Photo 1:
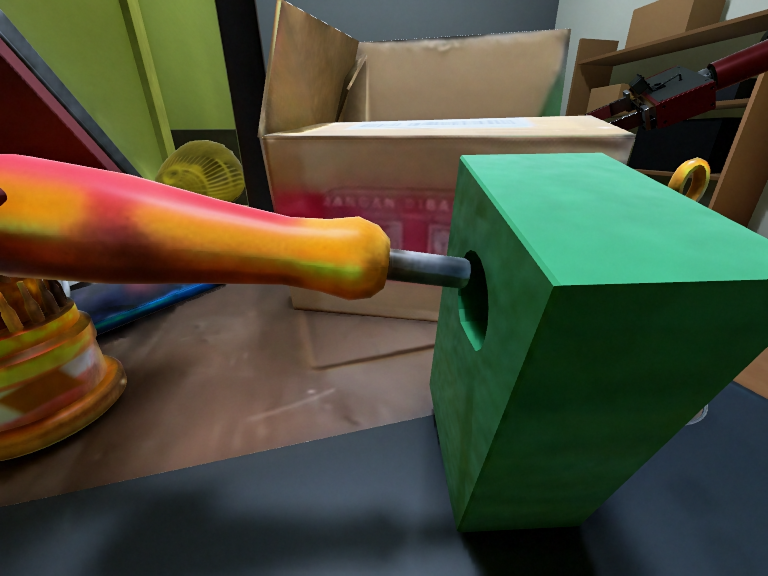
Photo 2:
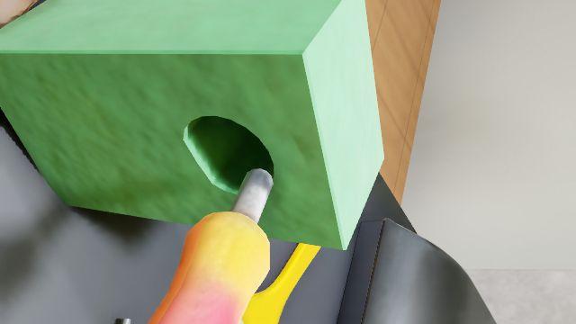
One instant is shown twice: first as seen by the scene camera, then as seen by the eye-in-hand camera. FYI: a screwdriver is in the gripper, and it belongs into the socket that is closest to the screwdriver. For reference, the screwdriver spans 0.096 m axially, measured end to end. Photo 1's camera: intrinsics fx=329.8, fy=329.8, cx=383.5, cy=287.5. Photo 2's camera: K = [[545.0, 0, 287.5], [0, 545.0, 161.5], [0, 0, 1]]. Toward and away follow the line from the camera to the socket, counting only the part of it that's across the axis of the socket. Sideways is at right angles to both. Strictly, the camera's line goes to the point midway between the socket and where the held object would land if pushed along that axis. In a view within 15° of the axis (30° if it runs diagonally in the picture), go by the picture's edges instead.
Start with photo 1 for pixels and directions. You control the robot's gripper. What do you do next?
Swing the screwdriver's rear end 8.5 degrees toward the bottom of the picture and 4.2 degrees to the far side, pivoting on its leading end. Move the screwdriver 5.8 mm toward the bottom of the picture and 7.5 mm to the far side. Then guide it straight in.
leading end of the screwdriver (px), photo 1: x=465, y=273
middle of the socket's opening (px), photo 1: x=470, y=300
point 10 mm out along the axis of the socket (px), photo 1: x=426, y=302
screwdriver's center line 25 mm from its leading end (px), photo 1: x=341, y=257
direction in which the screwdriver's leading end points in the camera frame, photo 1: [0.99, 0.12, 0.10]
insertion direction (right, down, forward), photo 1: [1.00, -0.03, 0.03]
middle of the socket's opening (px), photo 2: x=227, y=157
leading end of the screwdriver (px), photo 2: x=260, y=178
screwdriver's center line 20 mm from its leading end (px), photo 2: x=230, y=245
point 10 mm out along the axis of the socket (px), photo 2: x=205, y=186
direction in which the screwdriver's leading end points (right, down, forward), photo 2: [0.23, -0.60, 0.76]
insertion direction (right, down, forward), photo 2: [0.38, -0.62, 0.68]
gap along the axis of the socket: 3.1 mm
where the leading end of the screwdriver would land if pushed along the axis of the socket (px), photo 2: x=266, y=169
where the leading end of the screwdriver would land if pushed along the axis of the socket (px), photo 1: x=480, y=273

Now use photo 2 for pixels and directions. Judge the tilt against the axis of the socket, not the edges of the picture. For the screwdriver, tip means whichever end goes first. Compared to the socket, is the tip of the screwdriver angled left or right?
Left.
